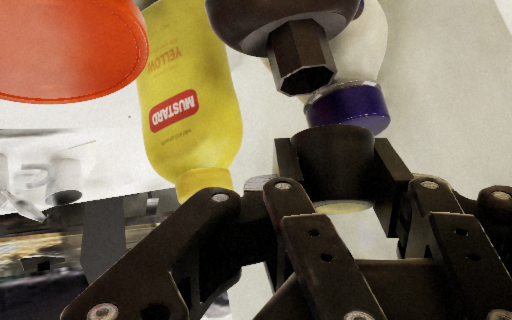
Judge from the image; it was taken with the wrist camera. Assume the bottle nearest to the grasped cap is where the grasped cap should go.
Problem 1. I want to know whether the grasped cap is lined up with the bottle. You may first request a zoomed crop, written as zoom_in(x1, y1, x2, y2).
zoom_in(200, 0, 460, 260)
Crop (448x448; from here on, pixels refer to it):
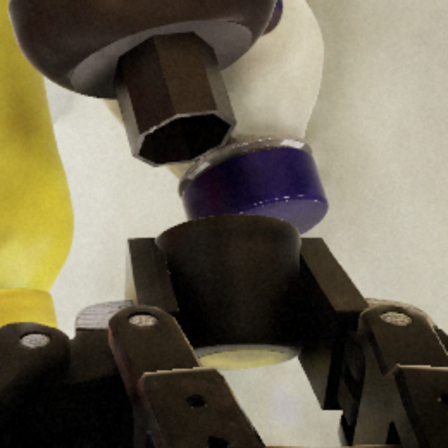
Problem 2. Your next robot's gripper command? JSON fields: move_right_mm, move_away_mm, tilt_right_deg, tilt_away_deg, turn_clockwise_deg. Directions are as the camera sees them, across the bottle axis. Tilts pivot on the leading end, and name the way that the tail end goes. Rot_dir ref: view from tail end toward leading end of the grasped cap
{"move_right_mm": -2.6, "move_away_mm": 8.0, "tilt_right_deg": 12, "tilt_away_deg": 1, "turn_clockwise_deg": 0}
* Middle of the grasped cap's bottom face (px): (225,241)
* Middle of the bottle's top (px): (184,140)
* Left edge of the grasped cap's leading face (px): (154,248)
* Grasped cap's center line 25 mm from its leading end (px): (233,352)
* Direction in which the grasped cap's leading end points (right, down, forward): [-0.01, -0.95, 0.31]
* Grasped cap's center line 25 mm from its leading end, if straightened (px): (257,348)
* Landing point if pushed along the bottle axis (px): (190,121)
